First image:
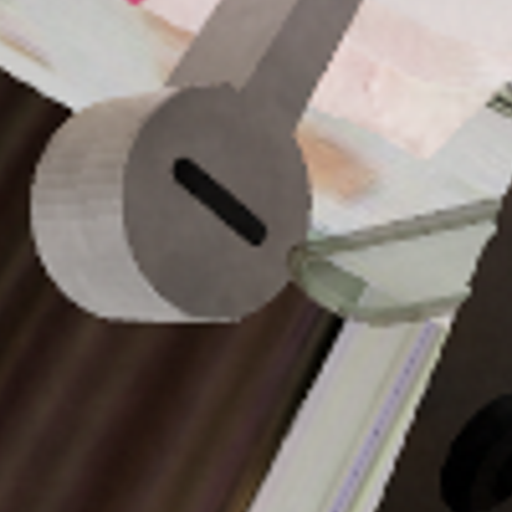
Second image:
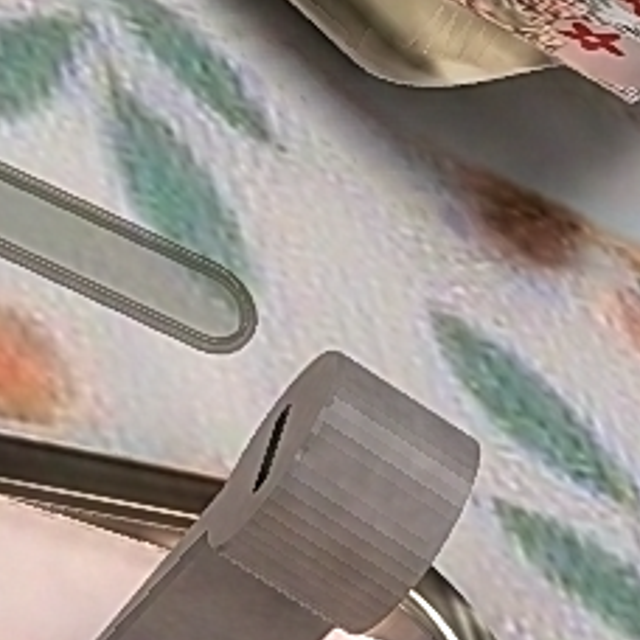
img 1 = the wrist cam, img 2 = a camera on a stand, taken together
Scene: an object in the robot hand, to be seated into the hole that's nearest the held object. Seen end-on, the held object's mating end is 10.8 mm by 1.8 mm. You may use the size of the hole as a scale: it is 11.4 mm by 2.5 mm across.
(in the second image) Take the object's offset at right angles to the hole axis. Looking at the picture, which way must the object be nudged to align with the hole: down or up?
Down
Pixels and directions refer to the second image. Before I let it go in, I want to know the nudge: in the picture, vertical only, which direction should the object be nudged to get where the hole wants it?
Down
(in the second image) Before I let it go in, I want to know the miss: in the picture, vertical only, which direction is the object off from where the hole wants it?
Up
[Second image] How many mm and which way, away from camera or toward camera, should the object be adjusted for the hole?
4 mm toward the camera.
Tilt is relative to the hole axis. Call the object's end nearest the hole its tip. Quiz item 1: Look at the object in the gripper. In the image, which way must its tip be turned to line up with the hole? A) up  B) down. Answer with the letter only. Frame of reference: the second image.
B
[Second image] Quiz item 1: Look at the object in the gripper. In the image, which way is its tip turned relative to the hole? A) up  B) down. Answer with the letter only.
A
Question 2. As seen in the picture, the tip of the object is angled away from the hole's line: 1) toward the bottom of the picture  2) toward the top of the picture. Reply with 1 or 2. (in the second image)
2
